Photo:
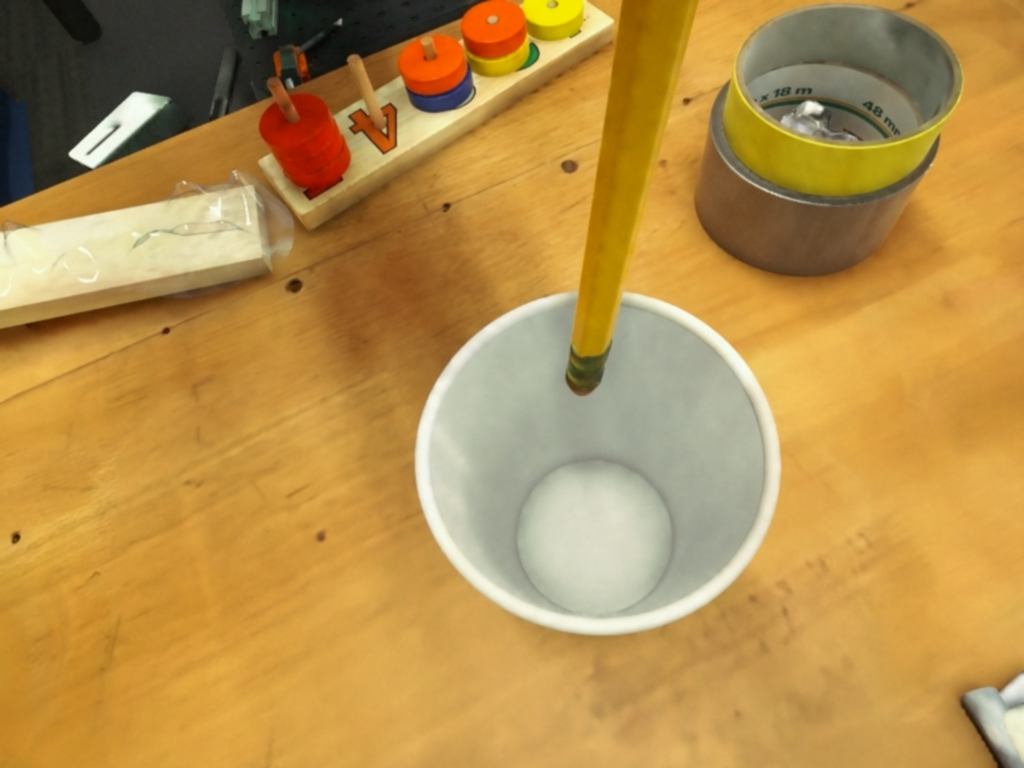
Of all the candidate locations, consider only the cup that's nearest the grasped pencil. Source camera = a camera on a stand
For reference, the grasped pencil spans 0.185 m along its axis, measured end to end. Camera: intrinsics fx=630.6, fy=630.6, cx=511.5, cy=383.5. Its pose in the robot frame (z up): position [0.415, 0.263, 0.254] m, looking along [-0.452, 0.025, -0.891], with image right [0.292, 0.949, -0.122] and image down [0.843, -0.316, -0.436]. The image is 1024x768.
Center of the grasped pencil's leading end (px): [583, 384]
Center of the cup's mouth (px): [590, 439]
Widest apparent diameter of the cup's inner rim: 343 px
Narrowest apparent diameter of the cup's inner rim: 320 px
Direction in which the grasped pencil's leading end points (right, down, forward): [0.00, 0.46, 0.89]
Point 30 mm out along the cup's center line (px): [589, 386]
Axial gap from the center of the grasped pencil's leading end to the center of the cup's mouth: 14.4 mm
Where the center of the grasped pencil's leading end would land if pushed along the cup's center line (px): [584, 409]
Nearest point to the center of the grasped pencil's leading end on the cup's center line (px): [590, 416]
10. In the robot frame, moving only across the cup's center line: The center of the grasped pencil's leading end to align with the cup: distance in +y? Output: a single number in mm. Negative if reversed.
-1.3
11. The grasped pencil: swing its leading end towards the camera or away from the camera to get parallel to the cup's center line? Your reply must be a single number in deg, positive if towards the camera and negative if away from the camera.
-1
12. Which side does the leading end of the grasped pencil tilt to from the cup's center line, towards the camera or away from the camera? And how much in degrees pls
1° towards
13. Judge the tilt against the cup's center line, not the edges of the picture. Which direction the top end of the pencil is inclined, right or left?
It is inclined to the right.
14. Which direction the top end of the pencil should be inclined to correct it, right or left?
It should be inclined to the left.
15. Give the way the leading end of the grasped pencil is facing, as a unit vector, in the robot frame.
[-0.01, -0.12, -0.99]
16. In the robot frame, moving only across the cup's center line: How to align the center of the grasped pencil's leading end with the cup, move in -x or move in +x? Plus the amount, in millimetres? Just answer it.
8.0 mm +x
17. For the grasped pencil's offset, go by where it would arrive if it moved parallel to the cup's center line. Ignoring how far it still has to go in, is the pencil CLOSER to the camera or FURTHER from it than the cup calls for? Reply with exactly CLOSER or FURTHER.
FURTHER
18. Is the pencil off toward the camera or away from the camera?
away from the camera
